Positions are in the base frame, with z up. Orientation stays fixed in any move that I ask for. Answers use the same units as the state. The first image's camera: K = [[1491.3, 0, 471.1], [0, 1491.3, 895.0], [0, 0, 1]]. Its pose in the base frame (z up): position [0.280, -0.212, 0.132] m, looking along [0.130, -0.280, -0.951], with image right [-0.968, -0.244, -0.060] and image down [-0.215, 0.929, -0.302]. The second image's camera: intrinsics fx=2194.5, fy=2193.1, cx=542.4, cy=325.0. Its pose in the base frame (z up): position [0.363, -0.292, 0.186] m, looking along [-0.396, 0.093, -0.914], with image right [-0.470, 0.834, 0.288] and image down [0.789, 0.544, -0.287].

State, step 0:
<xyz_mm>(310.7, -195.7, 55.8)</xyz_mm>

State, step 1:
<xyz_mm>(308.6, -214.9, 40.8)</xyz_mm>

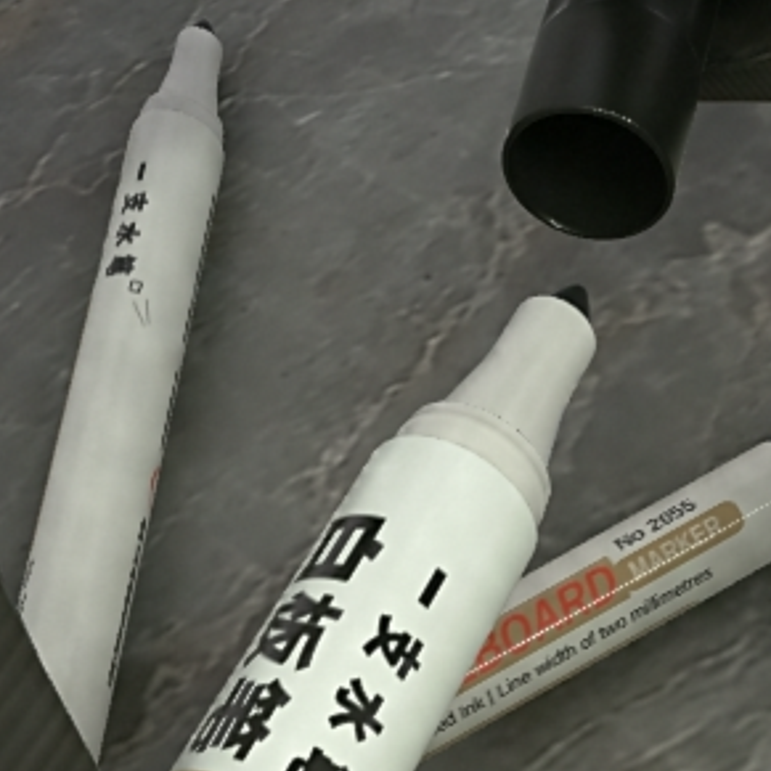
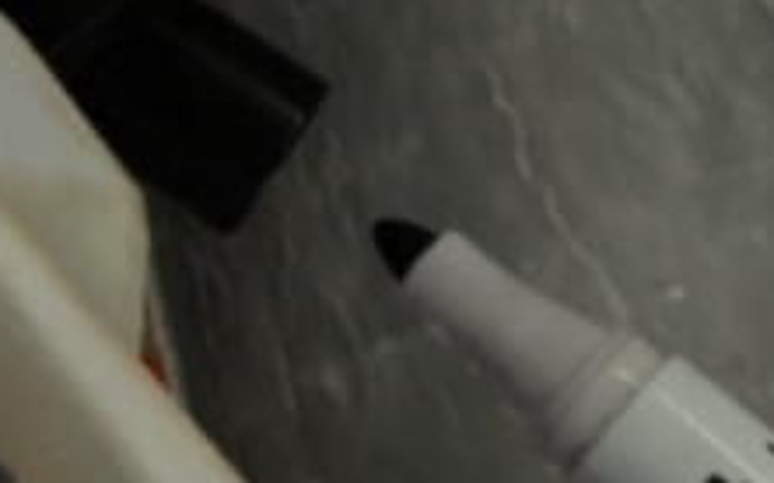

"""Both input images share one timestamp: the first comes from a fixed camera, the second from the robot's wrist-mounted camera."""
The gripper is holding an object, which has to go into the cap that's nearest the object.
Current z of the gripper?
40.8 mm
